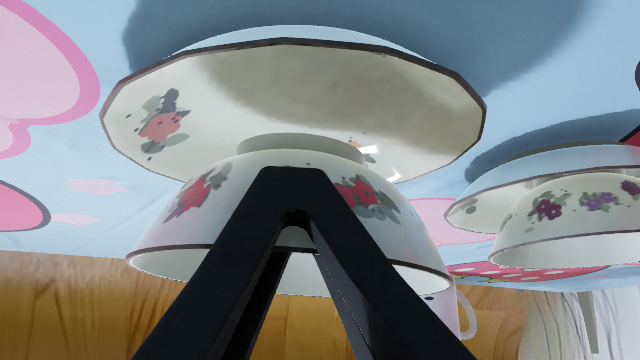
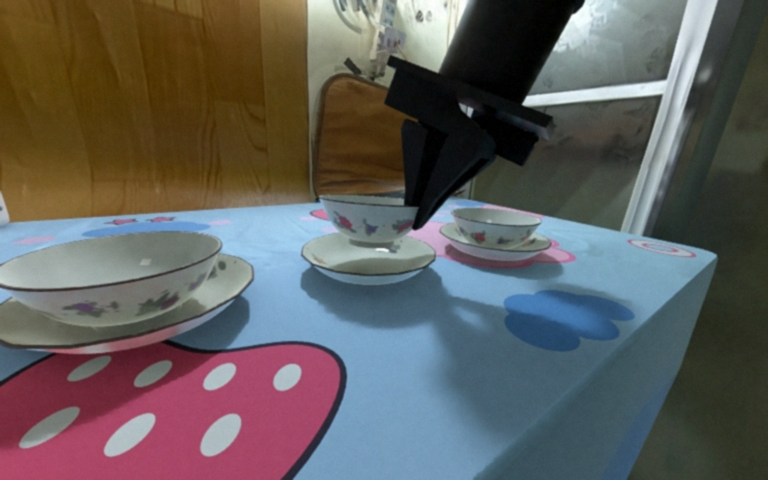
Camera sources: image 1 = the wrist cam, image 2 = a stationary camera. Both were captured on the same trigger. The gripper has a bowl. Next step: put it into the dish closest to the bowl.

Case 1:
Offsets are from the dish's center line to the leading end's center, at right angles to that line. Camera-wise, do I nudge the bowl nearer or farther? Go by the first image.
farther
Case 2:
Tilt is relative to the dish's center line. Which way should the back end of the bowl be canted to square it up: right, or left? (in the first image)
It should be canted right.
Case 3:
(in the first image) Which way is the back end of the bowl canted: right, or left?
It's canted left.
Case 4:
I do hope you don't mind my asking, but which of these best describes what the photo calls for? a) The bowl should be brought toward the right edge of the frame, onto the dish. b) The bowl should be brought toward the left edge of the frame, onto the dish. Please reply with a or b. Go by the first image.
b
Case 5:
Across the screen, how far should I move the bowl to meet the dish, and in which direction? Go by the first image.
1.1 mm to the left
